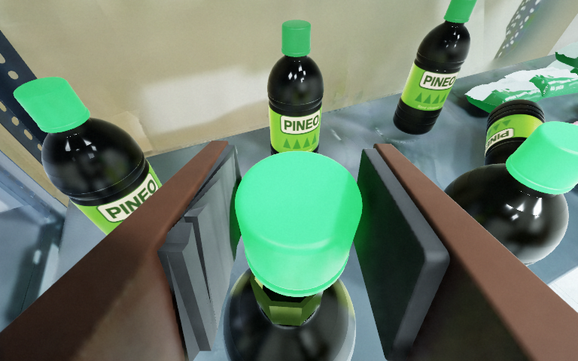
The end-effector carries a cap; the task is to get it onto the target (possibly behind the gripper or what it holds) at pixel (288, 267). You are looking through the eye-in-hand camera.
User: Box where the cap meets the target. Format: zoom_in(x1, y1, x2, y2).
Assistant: zoom_in(210, 150, 420, 360)
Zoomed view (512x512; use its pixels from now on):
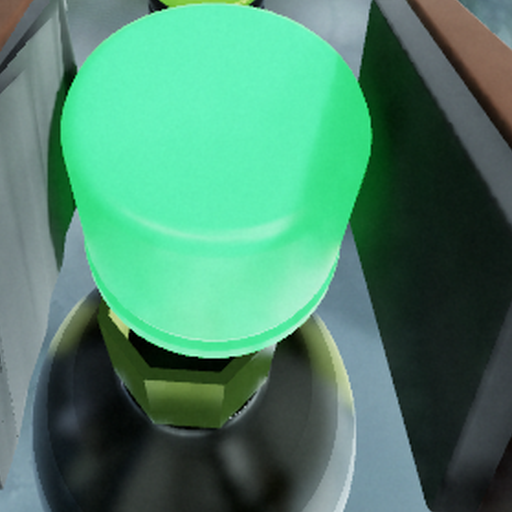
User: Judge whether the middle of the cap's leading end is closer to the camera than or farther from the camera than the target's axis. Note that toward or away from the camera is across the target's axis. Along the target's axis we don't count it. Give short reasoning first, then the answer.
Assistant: Lower end at (211,228), target at (190,287)
Gap along the axis ≈ 10.4 mm
Pushed straight on, it lands at (210,265)
Its miss has a component of 21.5 px farther from the camera
Scale that way ≈ 7.18 px/mm
Offset = 21.5 / 7.18 = 3.0 mm
Answer: farther
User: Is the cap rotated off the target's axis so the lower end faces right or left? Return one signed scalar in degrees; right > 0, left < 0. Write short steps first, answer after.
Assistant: Lower end at (211,228)
20 mm back along its center line: (214,134)
If it were straight, that would be at (215,128)
The difference has a component of 0.6 px left
At about 10.22 px/mm, that's 0.6 / 10.22 = 0.1 mm
Its top leans asin(0.1 / 20) = 0° that way
Answer: 0
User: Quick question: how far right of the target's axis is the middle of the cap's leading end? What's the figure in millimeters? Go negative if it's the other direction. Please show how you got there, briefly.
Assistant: Lower end at (211,228), target at (190,287)
Gap along the axis ≈ 10.4 mm
Pushed straight on, it lands at (210,265)
Its miss has a component of 19.1 px right
Scale that way ≈ 7.5 px/mm
Offset = 19.1 / 7.5 = 2.5 mm
Answer: 2.5
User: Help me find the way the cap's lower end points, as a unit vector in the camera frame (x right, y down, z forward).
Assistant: [0.01, 0.65, 0.76]
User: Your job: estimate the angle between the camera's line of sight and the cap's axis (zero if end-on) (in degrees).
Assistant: 27
